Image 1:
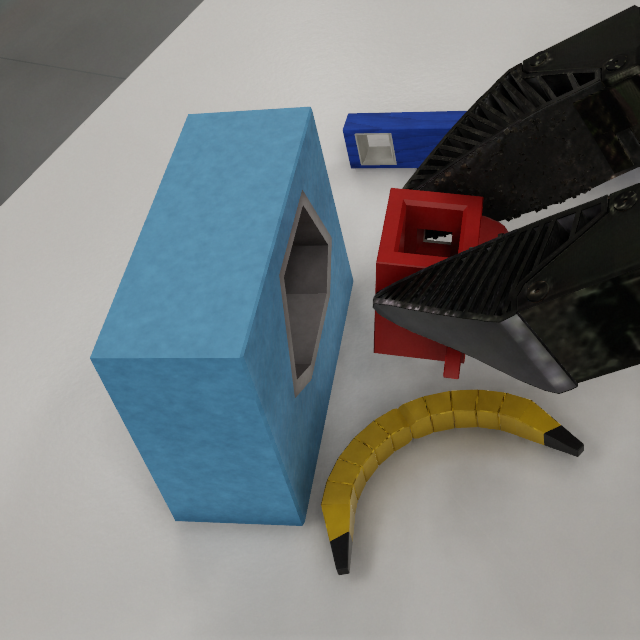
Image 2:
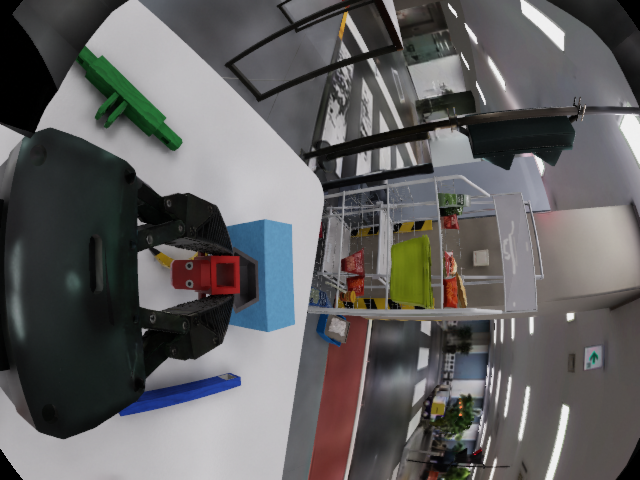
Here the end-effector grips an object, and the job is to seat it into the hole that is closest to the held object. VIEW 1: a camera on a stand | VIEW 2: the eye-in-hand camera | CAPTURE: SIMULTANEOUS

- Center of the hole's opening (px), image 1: [306, 285]
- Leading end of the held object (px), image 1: [381, 271]
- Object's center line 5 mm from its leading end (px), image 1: [400, 273]
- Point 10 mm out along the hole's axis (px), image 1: [341, 284]
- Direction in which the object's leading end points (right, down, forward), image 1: [-0.99, -0.11, 0.13]
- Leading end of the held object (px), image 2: [229, 274]
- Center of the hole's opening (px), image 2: [242, 280]
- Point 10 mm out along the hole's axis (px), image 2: [233, 281]
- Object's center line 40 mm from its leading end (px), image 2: [182, 274]
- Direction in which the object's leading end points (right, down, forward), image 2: [0.66, 0.06, 0.75]
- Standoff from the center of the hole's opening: 24 mm
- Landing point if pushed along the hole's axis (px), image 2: [250, 274]
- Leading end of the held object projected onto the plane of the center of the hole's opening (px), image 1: [294, 273]
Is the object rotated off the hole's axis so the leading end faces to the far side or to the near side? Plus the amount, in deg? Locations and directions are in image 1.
Near side, 7 degrees
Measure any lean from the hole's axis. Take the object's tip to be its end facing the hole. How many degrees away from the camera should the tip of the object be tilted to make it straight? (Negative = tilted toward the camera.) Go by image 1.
7°
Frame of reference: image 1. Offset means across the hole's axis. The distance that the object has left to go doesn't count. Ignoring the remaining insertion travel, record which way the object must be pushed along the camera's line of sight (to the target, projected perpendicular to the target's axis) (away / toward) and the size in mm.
Away, 12 mm
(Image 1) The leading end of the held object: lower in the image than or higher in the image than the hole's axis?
Higher
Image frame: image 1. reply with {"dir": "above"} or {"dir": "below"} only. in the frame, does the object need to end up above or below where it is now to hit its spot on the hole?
{"dir": "below"}
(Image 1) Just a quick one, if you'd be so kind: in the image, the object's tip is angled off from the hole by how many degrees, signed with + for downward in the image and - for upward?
-7°
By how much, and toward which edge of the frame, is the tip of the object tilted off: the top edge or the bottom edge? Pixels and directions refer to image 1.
7° toward the top edge
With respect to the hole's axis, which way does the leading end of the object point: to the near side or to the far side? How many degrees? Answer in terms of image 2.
Near side, 10 degrees
